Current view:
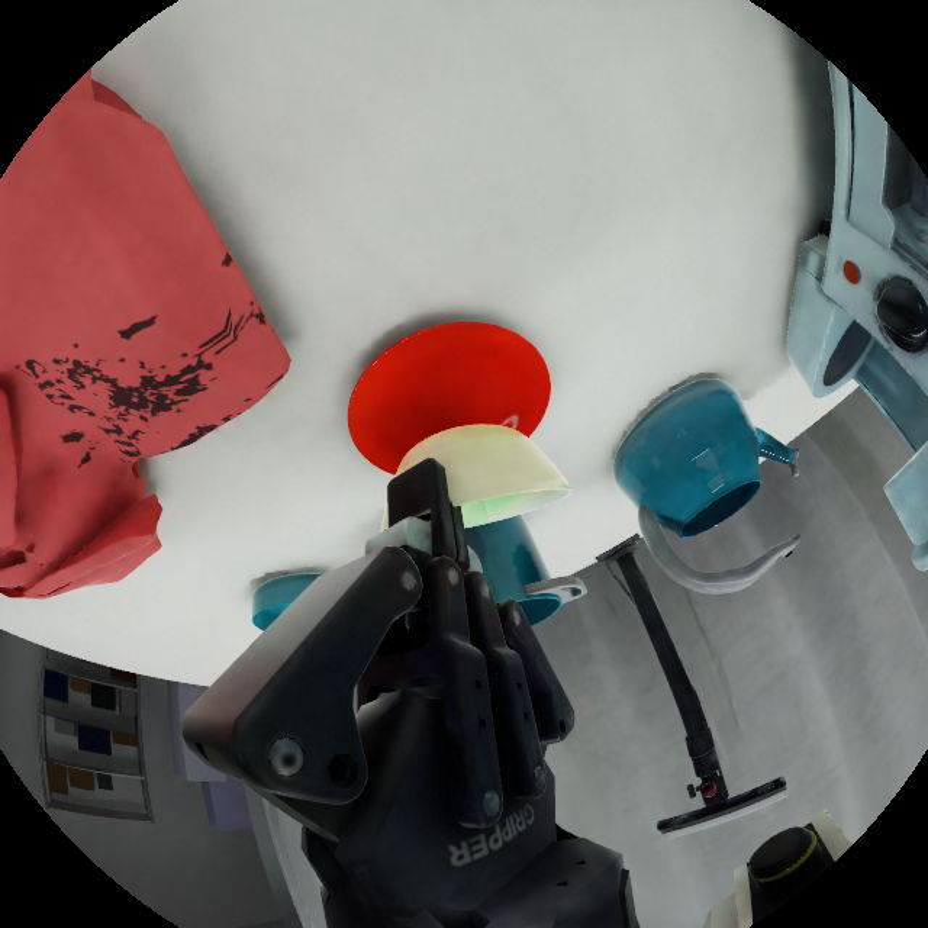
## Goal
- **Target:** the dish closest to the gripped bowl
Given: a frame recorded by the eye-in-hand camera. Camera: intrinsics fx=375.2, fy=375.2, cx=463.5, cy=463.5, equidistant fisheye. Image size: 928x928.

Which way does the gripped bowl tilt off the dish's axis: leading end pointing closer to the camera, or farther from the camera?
Closer
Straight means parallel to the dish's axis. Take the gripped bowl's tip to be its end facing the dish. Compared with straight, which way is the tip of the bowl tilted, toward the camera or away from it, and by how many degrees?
Toward the camera, 22°
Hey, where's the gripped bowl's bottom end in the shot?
[459, 437]
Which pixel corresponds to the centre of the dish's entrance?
[450, 414]
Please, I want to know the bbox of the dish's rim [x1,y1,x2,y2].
[359, 337, 535, 472]
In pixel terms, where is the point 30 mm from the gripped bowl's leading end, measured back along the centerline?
[474, 503]
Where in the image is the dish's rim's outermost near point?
[425, 342]
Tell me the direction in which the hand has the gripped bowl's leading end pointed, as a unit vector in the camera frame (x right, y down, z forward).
[-0.21, -0.94, 0.26]
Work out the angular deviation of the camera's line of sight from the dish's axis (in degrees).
46°
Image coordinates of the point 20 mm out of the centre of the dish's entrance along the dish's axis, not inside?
[461, 445]
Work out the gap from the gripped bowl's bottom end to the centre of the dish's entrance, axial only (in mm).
15.8 mm
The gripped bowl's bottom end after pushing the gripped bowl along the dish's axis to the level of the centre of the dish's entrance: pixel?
[451, 414]
